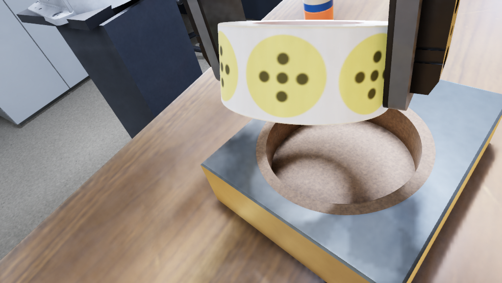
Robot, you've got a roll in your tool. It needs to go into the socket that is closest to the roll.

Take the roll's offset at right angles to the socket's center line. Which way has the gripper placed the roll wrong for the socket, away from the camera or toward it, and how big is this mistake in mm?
Toward the camera, 5 mm.

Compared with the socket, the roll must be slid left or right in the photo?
Right

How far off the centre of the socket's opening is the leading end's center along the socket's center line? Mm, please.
30 mm

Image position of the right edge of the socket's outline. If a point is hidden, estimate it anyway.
[419, 136]

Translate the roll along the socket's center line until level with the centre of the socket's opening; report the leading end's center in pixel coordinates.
[307, 149]

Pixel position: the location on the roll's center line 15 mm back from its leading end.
[304, 58]

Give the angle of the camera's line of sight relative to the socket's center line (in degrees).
44.0

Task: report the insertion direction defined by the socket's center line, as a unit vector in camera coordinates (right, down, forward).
[0.20, 0.69, 0.69]

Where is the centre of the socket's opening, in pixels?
[338, 140]

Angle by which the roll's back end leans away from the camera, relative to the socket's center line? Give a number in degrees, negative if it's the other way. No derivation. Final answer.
+23.2

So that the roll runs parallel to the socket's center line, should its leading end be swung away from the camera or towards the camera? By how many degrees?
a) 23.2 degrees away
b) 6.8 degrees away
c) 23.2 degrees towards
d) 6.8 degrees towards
a
